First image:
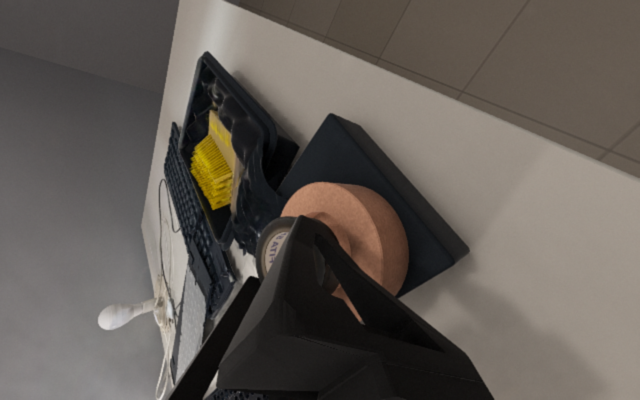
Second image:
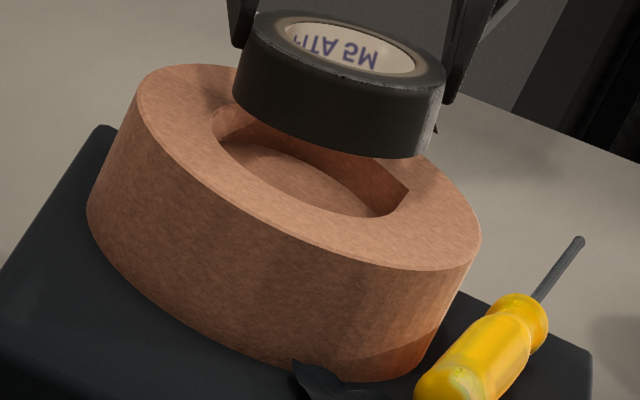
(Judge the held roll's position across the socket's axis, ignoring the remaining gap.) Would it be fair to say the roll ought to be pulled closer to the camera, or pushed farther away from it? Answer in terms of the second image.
pulled
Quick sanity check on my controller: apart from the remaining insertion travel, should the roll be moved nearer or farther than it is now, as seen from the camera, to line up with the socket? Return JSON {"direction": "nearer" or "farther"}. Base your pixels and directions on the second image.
{"direction": "nearer"}
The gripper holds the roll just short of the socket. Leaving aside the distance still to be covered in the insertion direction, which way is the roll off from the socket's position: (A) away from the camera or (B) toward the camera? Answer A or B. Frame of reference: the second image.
A
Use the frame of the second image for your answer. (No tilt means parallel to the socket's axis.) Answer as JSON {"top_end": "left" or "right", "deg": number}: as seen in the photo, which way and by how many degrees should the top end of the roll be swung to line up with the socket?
{"top_end": "right", "deg": 9}
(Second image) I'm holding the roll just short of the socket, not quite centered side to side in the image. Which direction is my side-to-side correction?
Leftward.
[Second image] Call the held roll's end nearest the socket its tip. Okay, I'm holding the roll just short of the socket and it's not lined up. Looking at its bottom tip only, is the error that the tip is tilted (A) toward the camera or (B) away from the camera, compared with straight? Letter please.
A
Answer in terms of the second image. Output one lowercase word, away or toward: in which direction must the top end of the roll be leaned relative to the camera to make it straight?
toward
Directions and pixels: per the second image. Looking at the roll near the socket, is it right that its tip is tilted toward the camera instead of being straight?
Yes
